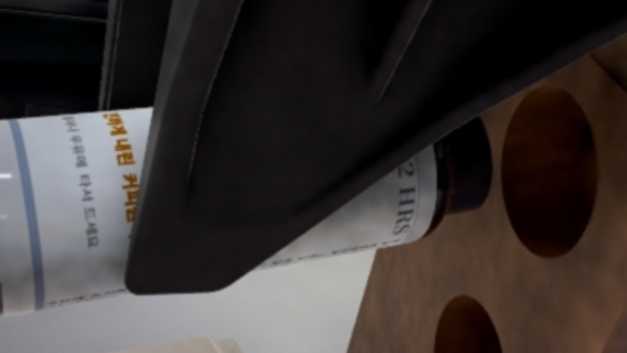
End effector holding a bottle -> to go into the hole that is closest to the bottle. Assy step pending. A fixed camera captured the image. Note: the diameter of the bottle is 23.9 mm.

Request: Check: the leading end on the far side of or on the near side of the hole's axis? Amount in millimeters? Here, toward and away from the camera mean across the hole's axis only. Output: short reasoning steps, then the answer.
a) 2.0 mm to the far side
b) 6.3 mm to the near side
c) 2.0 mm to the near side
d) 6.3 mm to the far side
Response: Leading end at (463, 156), hole at (545, 172)
Gap along the axis ≈ 11.4 mm
Pushed straight in, it lands at (524, 156)
Its miss has a component of 21.1 px to the far side
Scale that way ≈ 3.35 px/mm
Offset = 21.1 / 3.35 = 6.3 mm
Final answer: d
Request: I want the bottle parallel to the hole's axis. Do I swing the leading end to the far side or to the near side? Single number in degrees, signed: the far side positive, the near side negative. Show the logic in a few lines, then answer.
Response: If it were straight, the bottle would be seen about 62° from end-on
It's seen about 61° from end-on
Its back end leans 62 - 61 = 1° to the near side, so its leading end points to the far side
Final answer: -1
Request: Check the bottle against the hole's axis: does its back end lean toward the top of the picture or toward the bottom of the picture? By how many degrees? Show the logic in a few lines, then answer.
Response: Leading end at (463, 156)
50 mm back along its center line: (133, 200)
If it were straight, that would be at (129, 154)
The difference has a component of 45.8 px toward the bottom of the picture
At about 7.6 px/mm, that's 45.8 / 7.6 = 6.0 mm
Its back end leans asin(6.0 / 50) = 7° that way, so its leading end points toward the top of the picture
Final answer: 7° down
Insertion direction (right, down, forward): [0.87, 0.00, 0.50]
